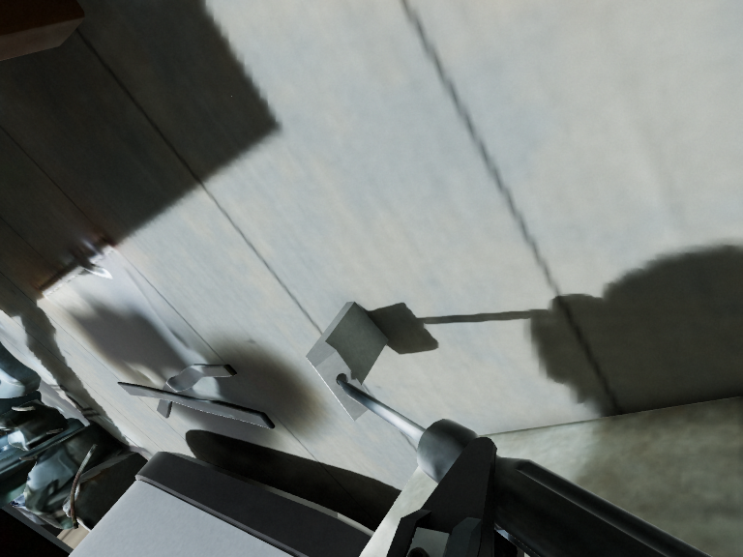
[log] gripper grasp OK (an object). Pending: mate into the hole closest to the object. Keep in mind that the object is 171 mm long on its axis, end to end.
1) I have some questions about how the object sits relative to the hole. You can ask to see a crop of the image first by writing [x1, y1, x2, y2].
[300, 320, 400, 420]
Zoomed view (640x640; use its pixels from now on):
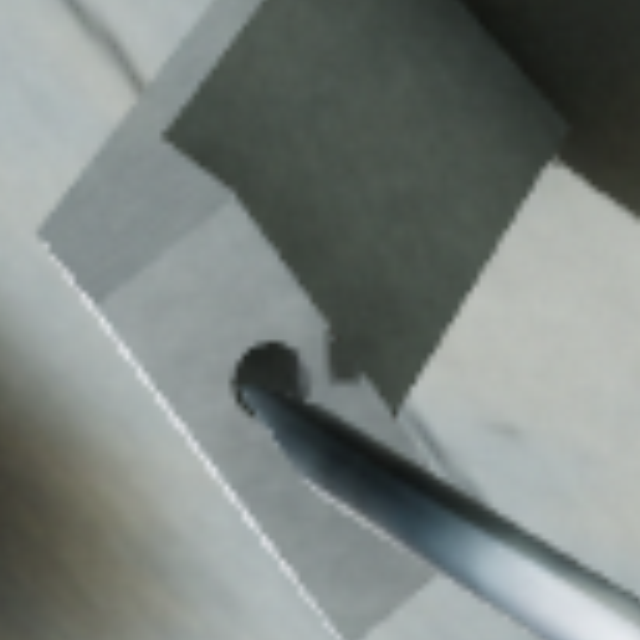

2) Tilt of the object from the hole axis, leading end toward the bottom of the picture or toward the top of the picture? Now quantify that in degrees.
4 degrees up

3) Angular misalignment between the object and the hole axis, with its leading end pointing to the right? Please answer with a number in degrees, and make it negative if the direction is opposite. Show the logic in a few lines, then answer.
Leading end at [260, 409]
30 mm back along its center line: [442, 527]
If it were straight, that would be at [351, 508]
The difference has a component of 94.7 px to the right
At about 13.36 px/mm, that's 94.7 / 13.36 = 7.1 mm
Its rear end leans asin(7.1 / 30) = 14° that way, so its leading end points to the left
So: -14

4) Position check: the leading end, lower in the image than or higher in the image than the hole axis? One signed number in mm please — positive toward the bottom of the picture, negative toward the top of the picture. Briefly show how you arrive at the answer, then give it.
Leading end at [260, 409], hole at [272, 382]
Gap along the axis ≈ 3.5 mm
Pushed straight in, it lands at [251, 399]
Its miss has a component of 15.3 px toward the bottom of the picture
Scale that way ≈ 11.91 px/mm
Offset = 15.3 / 11.91 = 1.3 mm
So: +1.3
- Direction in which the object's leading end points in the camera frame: [-0.51, -0.07, 0.86]
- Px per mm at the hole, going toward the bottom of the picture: 11.9
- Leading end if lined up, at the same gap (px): [281, 392]
